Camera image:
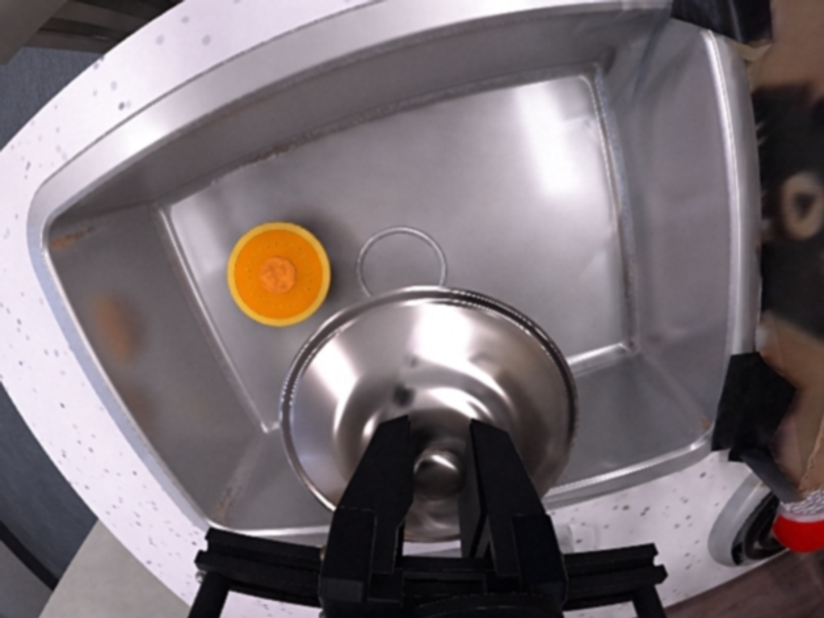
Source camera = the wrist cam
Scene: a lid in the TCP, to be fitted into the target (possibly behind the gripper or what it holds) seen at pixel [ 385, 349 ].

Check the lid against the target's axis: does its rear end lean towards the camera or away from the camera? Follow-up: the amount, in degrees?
towards, 9°

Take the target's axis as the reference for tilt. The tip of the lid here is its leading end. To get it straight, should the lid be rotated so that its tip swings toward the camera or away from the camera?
Toward the camera

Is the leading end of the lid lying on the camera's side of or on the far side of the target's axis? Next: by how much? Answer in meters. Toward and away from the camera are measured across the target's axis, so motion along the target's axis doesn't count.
far side, 0.0221 m

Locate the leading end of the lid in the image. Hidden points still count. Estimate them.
(429, 433)

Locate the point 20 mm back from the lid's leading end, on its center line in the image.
(430, 476)

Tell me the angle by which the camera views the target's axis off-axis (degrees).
30°

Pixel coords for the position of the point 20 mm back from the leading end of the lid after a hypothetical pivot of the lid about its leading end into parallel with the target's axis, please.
(428, 484)

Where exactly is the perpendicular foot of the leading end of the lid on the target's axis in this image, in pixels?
(382, 365)

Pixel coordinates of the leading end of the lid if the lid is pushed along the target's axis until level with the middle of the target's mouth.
(429, 415)
